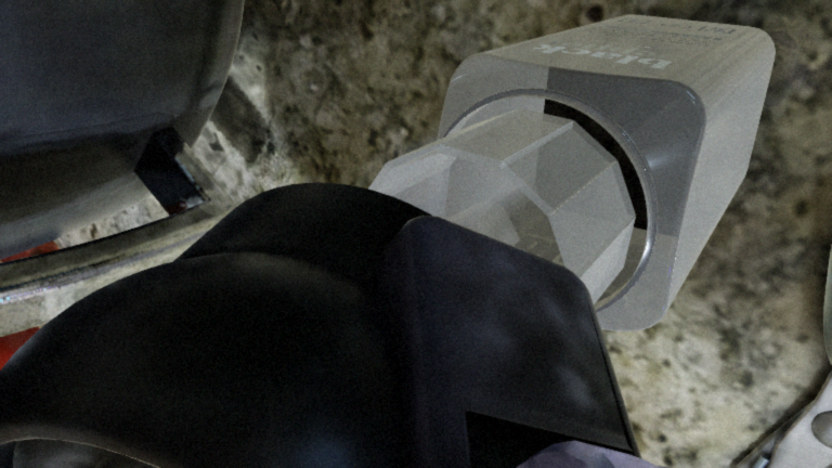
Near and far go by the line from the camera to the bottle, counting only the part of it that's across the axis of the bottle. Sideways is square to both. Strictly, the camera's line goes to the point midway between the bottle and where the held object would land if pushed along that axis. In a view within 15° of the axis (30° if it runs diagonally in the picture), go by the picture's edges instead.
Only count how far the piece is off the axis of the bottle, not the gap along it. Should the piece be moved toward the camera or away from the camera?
away from the camera
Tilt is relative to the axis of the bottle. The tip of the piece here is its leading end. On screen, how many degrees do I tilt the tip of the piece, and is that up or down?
14.3°, down
